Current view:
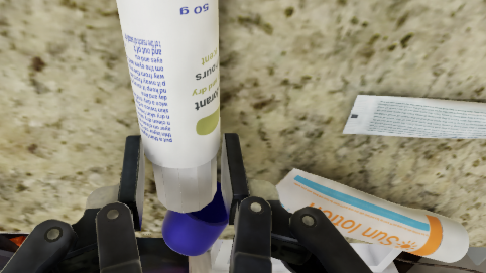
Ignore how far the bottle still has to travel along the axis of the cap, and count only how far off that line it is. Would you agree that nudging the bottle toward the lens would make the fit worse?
Yes

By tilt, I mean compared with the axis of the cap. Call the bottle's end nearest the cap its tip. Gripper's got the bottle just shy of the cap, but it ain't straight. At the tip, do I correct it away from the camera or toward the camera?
Toward

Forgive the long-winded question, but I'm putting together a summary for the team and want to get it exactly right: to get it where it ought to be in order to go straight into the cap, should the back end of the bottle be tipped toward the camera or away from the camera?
Away

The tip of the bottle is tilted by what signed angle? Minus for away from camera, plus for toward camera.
-10°

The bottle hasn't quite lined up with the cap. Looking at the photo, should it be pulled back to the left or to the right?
It should be pulled back to the right.

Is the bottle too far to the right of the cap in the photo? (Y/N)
N

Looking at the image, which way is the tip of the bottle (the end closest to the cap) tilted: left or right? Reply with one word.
right
